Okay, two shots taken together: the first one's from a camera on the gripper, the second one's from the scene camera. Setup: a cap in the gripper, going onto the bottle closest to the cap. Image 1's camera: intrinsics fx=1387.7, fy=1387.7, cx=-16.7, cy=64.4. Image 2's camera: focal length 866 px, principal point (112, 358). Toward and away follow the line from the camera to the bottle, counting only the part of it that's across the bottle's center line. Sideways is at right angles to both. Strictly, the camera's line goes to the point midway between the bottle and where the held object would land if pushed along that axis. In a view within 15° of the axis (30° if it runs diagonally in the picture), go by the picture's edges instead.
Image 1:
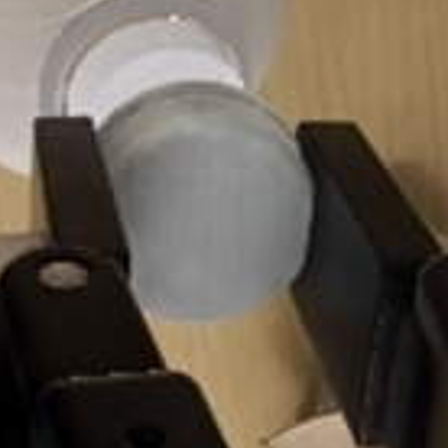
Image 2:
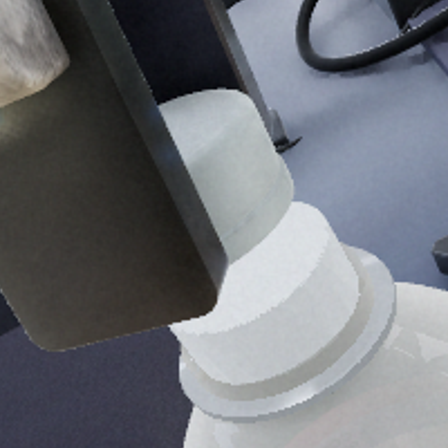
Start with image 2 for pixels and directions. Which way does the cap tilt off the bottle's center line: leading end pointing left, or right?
left

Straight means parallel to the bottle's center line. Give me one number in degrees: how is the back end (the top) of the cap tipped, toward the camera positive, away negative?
-5°

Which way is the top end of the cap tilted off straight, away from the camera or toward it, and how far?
Away from the camera, 5 degrees
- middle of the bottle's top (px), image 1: (167, 128)
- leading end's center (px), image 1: (189, 184)
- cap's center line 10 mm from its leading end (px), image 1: (202, 222)
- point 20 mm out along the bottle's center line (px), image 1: (213, 209)
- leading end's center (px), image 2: (179, 235)
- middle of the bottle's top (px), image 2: (239, 264)
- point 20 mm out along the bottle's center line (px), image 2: (153, 130)
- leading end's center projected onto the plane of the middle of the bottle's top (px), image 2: (209, 280)
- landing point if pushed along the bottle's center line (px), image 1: (173, 155)

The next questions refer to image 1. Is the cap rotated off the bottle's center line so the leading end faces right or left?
right
